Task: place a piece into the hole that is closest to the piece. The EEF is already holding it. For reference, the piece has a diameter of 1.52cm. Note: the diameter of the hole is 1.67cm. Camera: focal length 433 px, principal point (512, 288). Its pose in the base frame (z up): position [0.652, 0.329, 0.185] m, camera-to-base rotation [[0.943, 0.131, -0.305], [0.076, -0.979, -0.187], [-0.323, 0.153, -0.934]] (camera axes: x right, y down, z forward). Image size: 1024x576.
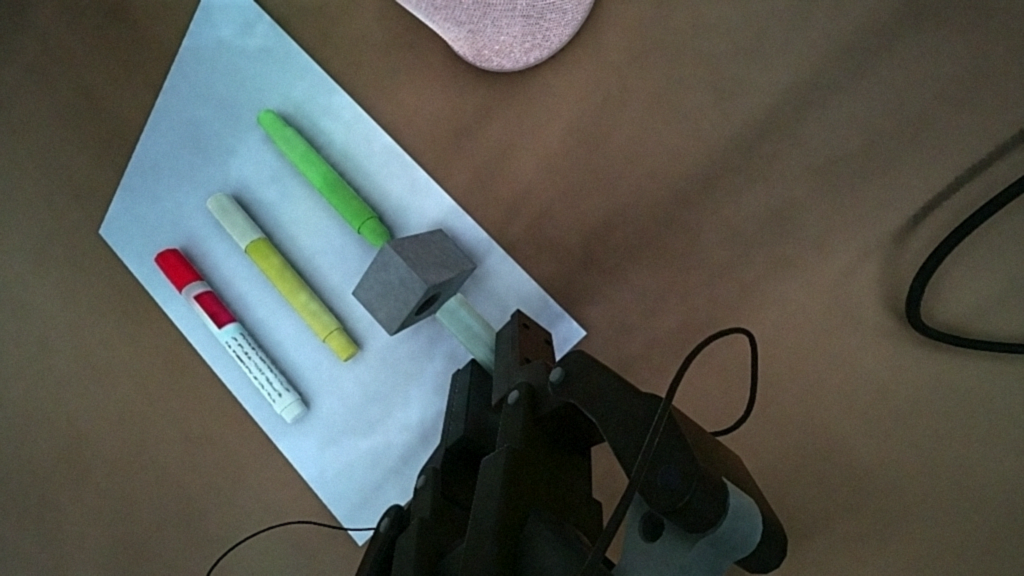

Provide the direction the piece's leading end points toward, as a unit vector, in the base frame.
[-0.78, 0.63, 0.03]

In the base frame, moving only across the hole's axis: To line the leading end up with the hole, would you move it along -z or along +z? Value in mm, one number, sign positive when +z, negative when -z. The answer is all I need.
-6

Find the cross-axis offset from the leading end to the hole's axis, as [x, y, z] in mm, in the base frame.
[-6.1, -7.7, -5.7]

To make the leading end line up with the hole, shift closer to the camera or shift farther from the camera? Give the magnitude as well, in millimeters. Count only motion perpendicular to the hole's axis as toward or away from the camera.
Farther, 10 mm

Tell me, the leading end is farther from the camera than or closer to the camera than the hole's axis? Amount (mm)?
Closer, 10 mm

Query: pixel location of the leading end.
(447, 304)

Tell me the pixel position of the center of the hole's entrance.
(428, 303)

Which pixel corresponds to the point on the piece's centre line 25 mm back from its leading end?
(486, 345)

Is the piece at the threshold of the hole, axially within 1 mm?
No

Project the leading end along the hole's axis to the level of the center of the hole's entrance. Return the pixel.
(434, 291)

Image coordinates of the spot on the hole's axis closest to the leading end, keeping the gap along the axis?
(440, 316)
